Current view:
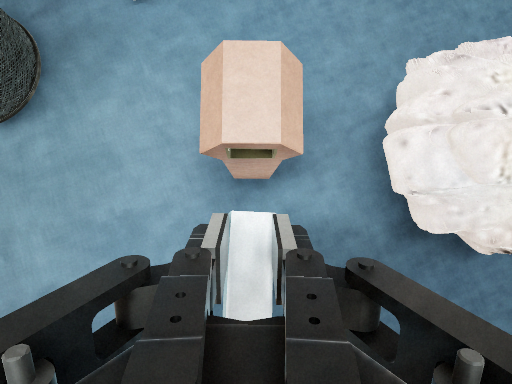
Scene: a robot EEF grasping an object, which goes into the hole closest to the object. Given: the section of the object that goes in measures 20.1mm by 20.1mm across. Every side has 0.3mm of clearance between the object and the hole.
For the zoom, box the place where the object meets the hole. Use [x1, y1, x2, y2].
[150, 90, 390, 330]
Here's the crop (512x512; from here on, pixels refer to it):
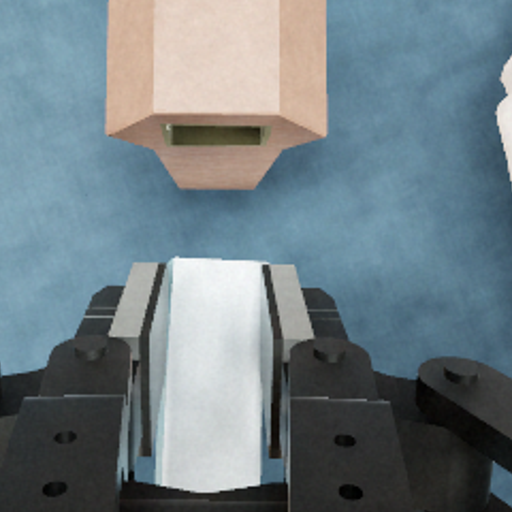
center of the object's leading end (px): (213, 264)
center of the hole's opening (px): (216, 136)
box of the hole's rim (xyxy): [165, 125, 266, 146]

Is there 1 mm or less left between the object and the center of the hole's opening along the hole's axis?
no
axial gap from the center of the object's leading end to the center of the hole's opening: 27.9 mm
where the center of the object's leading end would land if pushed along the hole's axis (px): (214, 136)

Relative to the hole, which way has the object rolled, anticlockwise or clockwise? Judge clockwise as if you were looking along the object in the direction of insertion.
clockwise

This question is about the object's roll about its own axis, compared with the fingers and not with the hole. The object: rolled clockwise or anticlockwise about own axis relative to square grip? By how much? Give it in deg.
clockwise, 10.9°

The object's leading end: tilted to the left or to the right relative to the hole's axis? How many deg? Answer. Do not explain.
right, 0.2°

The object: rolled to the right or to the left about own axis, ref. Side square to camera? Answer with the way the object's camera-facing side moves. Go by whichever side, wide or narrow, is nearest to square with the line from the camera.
right

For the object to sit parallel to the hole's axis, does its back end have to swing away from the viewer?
yes

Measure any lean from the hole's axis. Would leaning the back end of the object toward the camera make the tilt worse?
Yes
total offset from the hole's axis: 0.4 mm
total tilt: 11.9°
